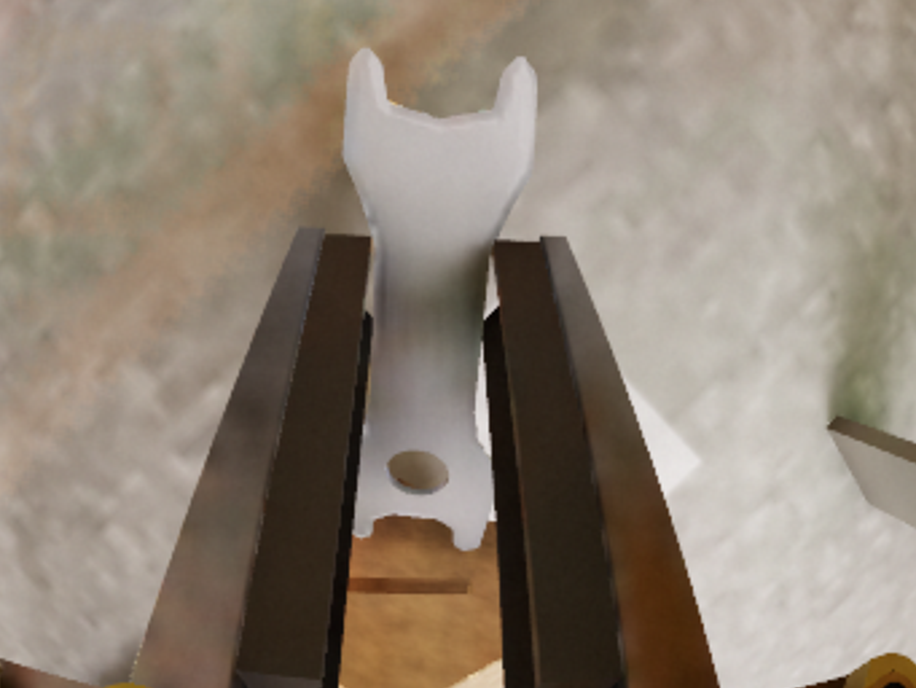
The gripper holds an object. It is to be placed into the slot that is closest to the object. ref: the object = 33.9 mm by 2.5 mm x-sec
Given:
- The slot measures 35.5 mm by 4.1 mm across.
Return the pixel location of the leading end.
(412, 542)
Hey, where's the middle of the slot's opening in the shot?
(396, 585)
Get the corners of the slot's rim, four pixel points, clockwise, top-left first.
(319, 575), (471, 578), (472, 594), (317, 590)
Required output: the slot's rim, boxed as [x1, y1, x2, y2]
[317, 575, 472, 594]
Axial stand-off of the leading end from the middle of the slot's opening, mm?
3 mm
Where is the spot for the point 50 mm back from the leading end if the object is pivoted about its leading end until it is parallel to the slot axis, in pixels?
(420, 396)
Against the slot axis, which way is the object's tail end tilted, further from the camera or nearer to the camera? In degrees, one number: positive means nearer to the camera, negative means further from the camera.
-8
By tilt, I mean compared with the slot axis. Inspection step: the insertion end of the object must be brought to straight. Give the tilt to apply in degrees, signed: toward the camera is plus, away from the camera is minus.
-8°
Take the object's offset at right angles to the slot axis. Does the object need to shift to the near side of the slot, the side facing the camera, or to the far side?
near
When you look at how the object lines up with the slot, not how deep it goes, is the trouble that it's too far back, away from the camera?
Yes
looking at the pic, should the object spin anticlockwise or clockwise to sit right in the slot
anticlockwise
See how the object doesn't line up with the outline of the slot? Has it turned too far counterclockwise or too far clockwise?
clockwise
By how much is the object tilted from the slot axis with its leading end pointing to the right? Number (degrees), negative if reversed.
-1
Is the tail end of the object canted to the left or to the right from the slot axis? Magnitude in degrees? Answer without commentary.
Right, 1°
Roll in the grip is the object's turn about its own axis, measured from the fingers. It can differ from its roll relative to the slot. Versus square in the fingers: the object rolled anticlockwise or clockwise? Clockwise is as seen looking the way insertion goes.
Clockwise
